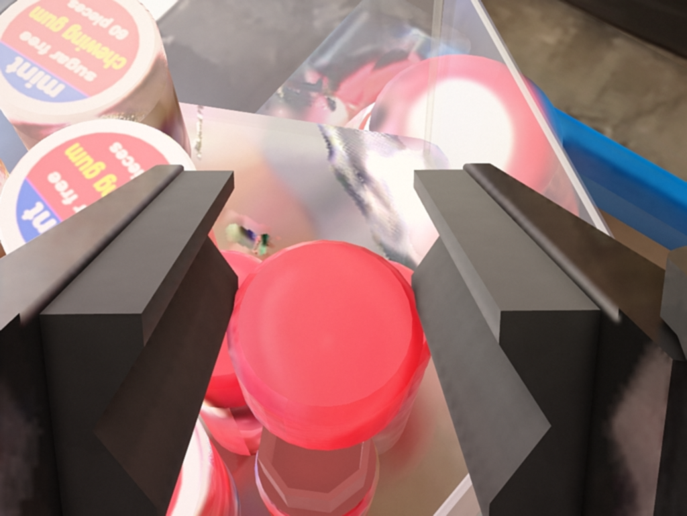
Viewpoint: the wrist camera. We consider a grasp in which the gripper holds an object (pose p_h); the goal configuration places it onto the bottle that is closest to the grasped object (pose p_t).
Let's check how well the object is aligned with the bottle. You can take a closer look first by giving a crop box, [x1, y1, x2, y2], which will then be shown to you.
[130, 156, 490, 516]
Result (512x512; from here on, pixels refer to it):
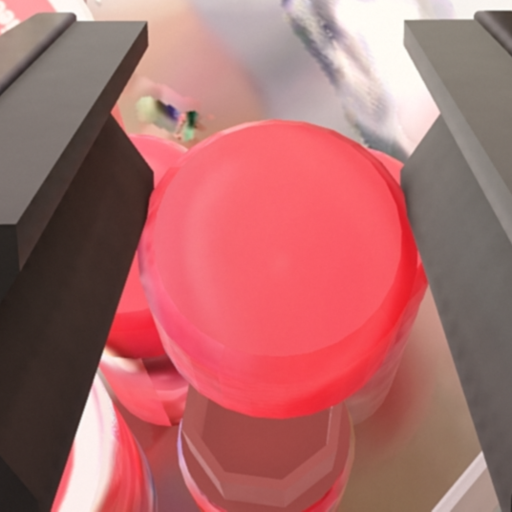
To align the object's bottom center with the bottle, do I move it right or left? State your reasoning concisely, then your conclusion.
Bottom at (278, 293), bottle at (263, 406)
Gap along the axis ≈ 34.1 mm
Pushed straight on, it lands at (279, 366)
Its miss has a component of 15.4 px right
Scale that way ≈ 7.0 px/mm
Offset = 15.4 / 7.0 = 2.2 mm
Answer: left
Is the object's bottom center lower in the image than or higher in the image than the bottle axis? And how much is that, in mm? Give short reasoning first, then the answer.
Bottom at (278, 293), bottle at (263, 406)
Gap along the axis ≈ 34.1 mm
Pushed straight on, it lands at (279, 366)
Its miss has a component of 40.2 px up in the image
Scale that way ≈ 6.98 px/mm
Offset = 40.2 / 6.98 = 5.8 mm
Answer: higher, 5.8 mm
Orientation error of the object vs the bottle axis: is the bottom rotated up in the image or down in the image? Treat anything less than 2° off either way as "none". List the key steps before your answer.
Bottom at (278, 293)
20 mm back along its center line: (278, 232)
If it were straight, that would be at (277, 232)
The difference has a component of 0.5 px up in the image
At about 9.36 px/mm, that's 0.5 / 9.36 = 0.1 mm
Its top leans asin(0.1 / 20) = 0° that way
Answer: none
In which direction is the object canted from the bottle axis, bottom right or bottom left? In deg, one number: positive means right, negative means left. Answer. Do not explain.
0
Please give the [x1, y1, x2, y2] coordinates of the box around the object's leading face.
[154, 181, 401, 418]
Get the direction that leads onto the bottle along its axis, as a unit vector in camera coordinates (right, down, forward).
[-0.02, 0.43, 0.90]
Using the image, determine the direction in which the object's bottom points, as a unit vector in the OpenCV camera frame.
[-0.02, 0.43, 0.90]
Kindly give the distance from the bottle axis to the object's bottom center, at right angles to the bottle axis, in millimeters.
6.2 mm
